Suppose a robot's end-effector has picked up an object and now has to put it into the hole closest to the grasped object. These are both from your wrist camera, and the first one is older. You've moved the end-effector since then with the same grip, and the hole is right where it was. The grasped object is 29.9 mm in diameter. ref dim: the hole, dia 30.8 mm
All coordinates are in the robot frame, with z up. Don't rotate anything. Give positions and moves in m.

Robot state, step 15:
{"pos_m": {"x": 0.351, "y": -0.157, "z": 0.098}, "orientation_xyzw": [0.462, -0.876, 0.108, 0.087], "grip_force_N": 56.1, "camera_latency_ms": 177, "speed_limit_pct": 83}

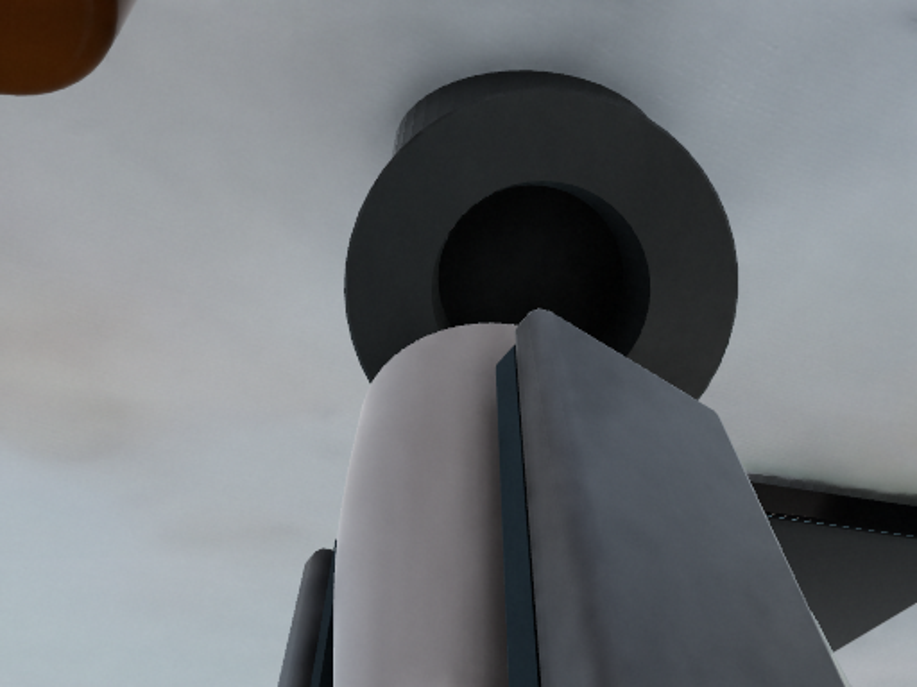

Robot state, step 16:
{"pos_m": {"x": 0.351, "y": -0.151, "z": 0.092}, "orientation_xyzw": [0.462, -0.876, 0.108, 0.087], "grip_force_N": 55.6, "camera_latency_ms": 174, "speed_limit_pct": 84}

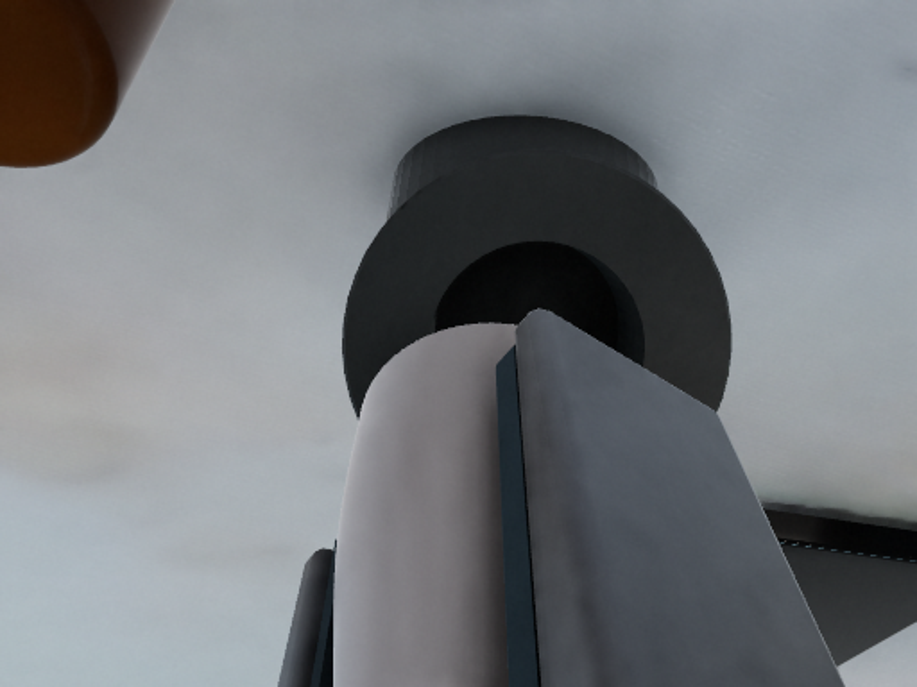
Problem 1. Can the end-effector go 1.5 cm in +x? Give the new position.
{"x": 0.366, "y": -0.151, "z": 0.092}
